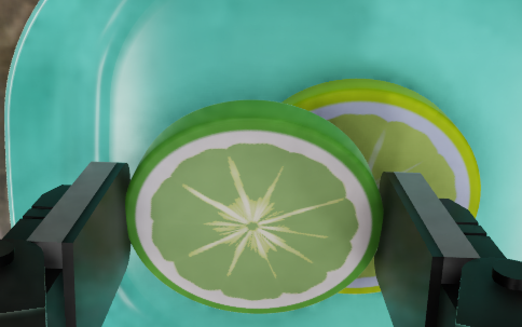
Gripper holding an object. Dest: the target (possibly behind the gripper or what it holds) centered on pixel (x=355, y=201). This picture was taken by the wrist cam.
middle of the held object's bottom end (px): (254, 199)
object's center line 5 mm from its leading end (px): (253, 215)
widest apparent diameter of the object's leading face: 239 px
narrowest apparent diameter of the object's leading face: 185 px
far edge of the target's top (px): (354, 296)
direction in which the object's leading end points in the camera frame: [0.06, -0.52, 0.85]
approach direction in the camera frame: [0.08, -0.42, 0.90]
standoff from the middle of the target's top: 5.1 mm
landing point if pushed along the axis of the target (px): (255, 185)
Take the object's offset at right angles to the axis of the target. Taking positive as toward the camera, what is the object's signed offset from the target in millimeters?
+4.5 mm
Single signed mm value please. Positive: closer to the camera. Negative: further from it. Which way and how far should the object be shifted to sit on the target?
-4.5
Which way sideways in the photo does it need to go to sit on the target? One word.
right
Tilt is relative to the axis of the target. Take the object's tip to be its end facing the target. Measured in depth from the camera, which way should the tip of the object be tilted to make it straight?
Away from the camera
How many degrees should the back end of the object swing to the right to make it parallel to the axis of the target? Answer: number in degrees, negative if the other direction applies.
-1
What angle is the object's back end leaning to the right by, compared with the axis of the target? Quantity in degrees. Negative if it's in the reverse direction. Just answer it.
1
